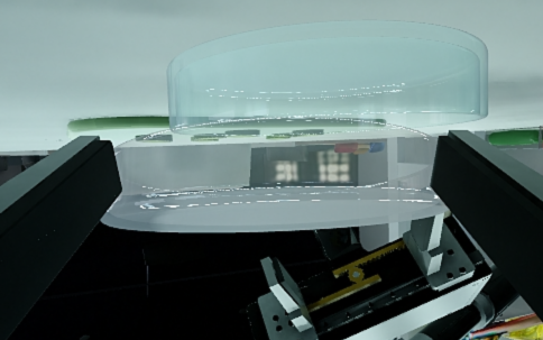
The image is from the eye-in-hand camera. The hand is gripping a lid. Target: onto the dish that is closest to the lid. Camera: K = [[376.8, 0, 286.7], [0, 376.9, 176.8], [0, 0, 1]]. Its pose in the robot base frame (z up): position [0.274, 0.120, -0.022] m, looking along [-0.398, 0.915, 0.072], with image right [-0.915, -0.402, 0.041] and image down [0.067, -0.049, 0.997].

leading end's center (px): [276, 171]
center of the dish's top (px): [322, 128]
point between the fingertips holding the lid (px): [276, 163]
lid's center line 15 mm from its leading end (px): [278, 216]
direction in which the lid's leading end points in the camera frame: [-0.04, -0.98, 0.19]
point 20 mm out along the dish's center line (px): [324, 187]
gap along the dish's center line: 13.9 mm
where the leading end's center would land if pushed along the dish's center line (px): [274, 129]

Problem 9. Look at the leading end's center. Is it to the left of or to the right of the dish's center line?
left

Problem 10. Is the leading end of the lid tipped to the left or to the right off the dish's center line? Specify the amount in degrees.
left, 1°

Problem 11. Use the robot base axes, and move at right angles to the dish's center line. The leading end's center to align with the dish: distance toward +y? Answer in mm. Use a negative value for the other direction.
-5.6

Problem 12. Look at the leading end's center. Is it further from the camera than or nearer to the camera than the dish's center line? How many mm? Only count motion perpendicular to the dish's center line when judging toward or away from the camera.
Unclear from this view: probably between 4.0 mm nearer and 15.0 mm further. A closer look or another angle would help.

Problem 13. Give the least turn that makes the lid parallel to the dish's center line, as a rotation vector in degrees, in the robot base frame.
[-14, -6, 0]

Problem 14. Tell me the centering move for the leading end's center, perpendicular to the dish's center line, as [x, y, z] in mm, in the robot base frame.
[-15.1, -5.6, 0.0]

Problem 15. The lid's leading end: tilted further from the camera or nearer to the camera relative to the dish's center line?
further

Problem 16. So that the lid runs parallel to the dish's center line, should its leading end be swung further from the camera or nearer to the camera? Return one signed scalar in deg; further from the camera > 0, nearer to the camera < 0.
-15
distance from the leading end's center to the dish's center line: 16.1 mm
